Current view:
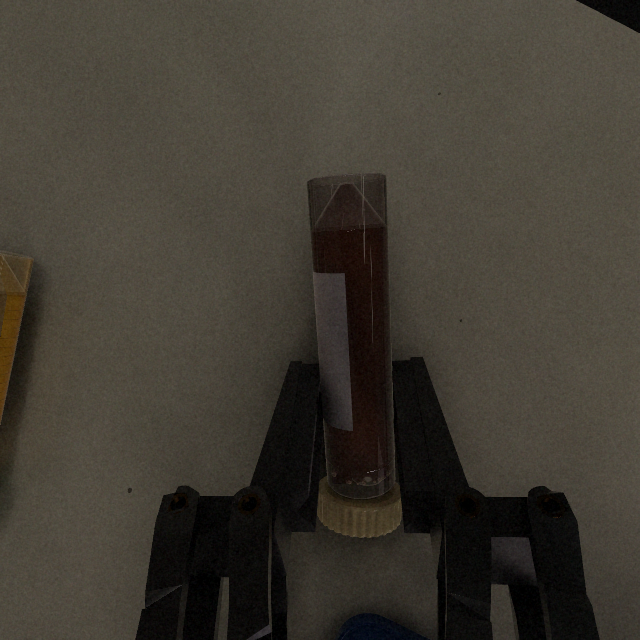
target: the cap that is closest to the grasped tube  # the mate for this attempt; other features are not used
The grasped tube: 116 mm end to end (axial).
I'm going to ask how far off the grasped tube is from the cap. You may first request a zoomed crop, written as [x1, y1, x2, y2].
[140, 190, 500, 550]
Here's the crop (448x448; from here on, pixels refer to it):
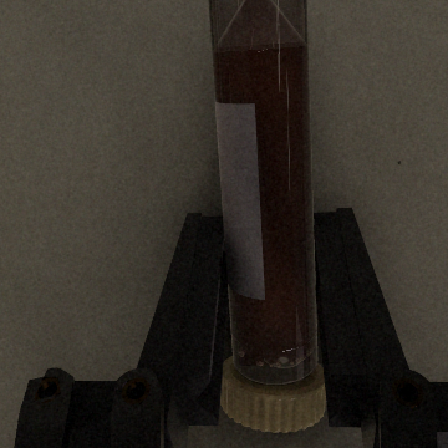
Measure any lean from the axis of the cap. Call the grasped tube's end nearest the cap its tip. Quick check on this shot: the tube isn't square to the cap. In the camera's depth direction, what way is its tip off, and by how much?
Away from the camera, 12°
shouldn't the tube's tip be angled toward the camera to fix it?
yes
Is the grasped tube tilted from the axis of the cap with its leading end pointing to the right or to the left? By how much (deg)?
right, 4 deg
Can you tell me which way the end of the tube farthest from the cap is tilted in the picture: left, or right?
Left
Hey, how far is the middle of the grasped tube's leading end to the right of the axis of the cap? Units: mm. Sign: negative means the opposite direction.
0
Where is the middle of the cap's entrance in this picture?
x=273, y=370
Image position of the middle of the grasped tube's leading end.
x=275, y=358
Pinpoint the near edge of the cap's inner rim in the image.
x=272, y=391
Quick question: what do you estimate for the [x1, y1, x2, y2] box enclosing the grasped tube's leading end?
[233, 334, 317, 386]
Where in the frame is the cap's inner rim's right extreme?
x=317, y=373
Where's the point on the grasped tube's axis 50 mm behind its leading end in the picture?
x=268, y=213
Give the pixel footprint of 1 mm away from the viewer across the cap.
1.3
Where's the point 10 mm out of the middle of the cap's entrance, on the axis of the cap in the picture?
x=274, y=339
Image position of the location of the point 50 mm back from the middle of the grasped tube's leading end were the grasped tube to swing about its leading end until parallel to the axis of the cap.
x=279, y=205
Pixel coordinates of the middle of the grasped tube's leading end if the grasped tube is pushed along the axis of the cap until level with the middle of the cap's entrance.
x=274, y=370
